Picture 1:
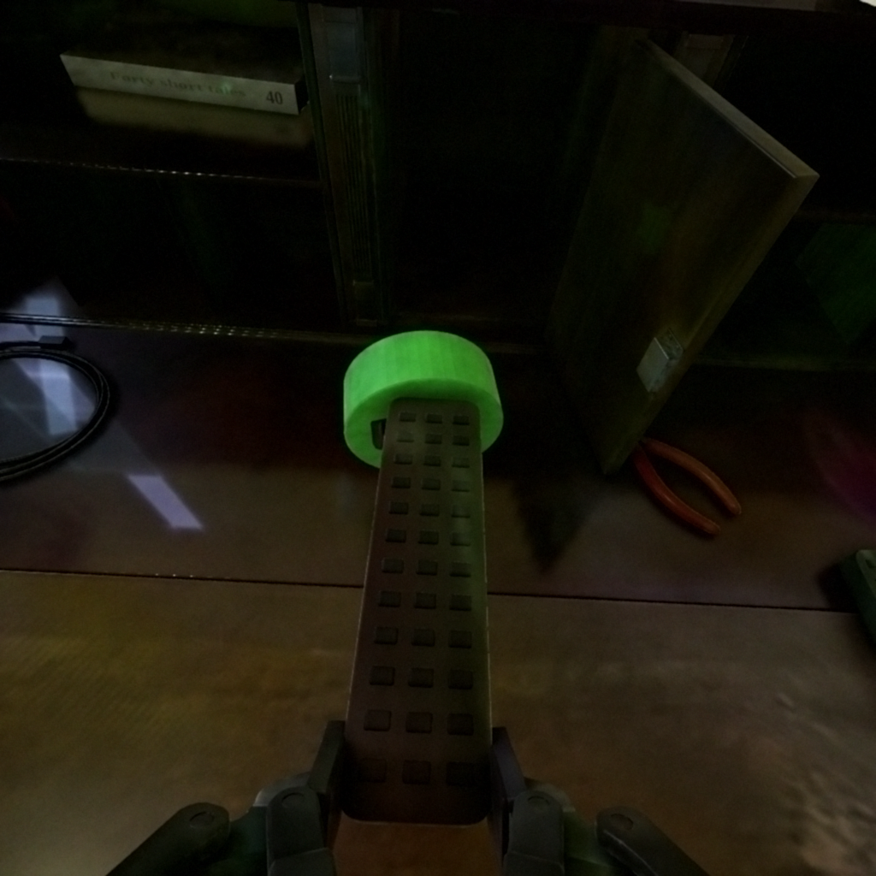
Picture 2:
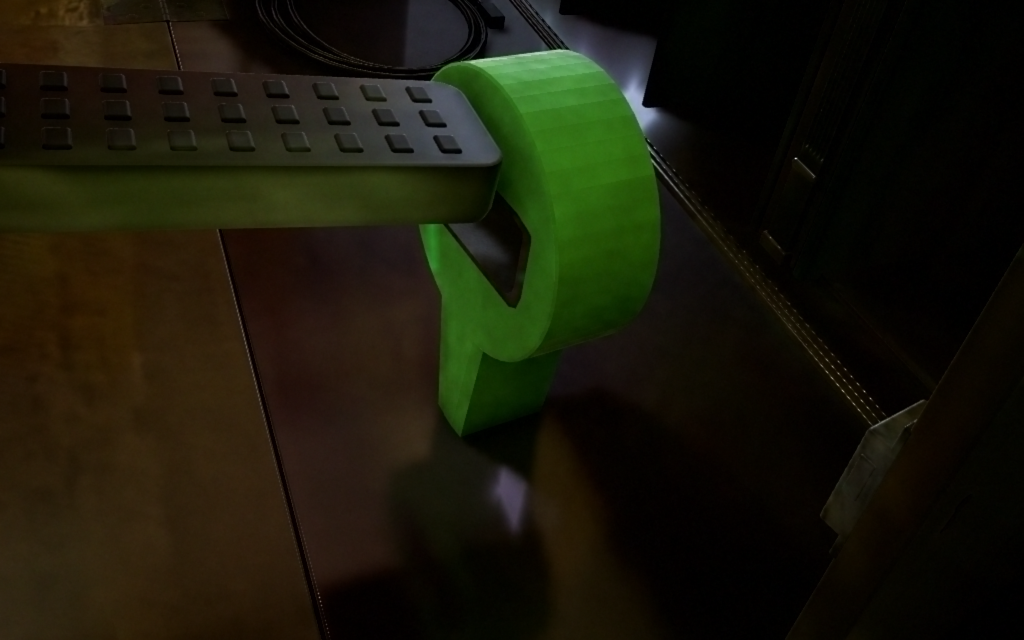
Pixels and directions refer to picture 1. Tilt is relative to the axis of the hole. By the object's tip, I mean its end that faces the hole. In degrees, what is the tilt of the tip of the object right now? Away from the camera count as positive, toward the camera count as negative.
+7°
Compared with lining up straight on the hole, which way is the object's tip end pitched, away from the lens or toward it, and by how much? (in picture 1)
Away from the lens, 7°
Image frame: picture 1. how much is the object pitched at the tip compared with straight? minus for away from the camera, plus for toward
-7°
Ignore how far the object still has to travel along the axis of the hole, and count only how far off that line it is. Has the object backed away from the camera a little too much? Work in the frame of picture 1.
No
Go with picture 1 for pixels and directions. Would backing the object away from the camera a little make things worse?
No
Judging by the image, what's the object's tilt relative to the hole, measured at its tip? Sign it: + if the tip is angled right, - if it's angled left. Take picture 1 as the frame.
8°
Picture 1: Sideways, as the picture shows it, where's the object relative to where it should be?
Too far right
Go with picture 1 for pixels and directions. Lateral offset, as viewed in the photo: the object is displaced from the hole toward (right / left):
Right
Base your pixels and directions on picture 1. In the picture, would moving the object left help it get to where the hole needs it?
Yes
